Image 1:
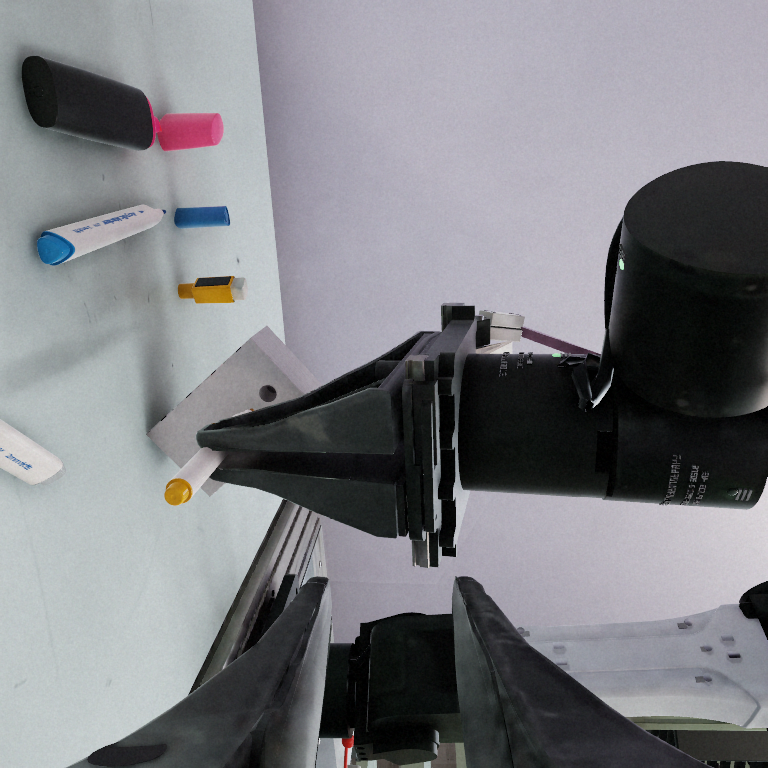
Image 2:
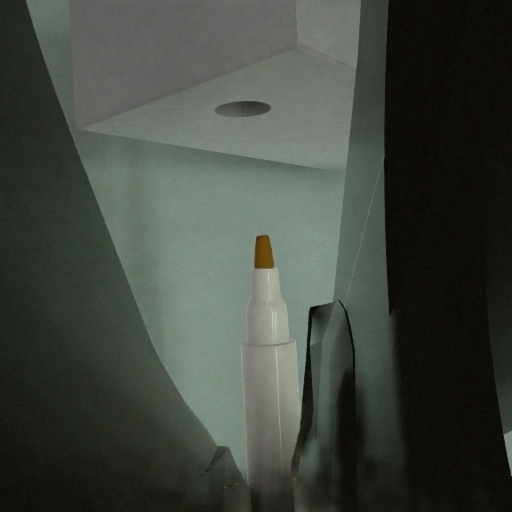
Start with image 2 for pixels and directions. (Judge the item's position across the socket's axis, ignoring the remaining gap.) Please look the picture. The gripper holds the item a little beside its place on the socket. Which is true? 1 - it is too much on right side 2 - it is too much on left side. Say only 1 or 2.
1
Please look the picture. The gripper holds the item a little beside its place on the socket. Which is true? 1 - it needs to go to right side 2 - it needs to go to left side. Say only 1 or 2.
2
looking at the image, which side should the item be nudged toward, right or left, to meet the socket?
left
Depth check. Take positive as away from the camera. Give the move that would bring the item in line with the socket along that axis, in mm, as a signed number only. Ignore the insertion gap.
-2.6
